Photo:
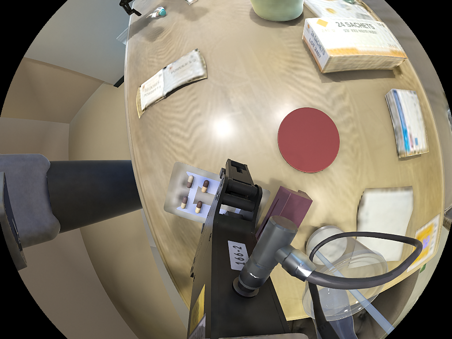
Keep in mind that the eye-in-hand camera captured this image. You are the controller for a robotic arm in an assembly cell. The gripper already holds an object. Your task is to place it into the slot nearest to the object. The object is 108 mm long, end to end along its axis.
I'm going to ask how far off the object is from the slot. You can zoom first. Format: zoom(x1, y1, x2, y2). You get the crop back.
zoom(130, 110, 290, 270)
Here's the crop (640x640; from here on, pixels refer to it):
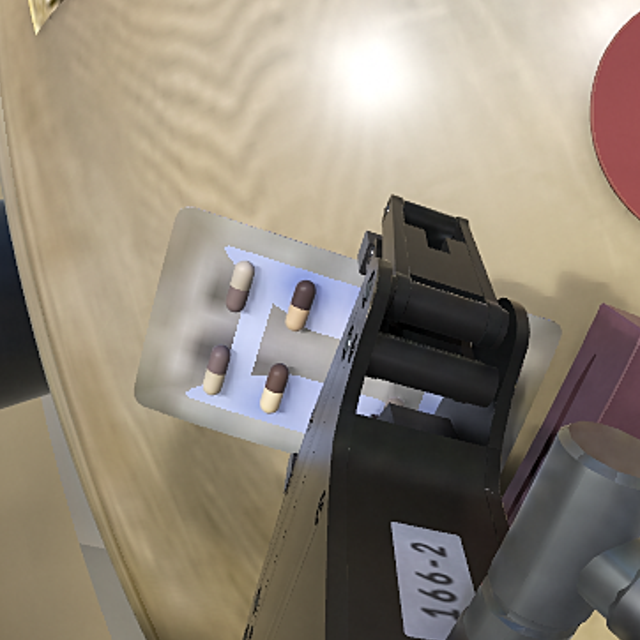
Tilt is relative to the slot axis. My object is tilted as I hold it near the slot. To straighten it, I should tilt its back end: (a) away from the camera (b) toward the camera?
b
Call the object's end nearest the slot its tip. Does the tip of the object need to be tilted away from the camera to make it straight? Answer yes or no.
yes
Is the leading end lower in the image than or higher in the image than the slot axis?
higher
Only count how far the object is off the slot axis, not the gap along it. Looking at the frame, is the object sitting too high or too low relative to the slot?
Too high
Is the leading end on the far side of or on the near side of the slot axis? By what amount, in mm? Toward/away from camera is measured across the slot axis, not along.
far side, 9.6 mm
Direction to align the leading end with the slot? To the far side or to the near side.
near side
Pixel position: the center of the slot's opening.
(545, 448)
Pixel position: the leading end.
(526, 417)
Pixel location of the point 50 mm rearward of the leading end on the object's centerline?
(359, 372)
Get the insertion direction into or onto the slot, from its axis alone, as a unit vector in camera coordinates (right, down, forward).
[0.91, 0.34, 0.23]
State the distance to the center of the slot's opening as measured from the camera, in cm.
18.0 cm
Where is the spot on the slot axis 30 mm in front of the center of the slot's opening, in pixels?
(449, 424)
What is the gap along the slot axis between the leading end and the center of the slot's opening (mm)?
2.9 mm
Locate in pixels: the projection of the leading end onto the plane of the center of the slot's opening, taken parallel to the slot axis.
(534, 420)
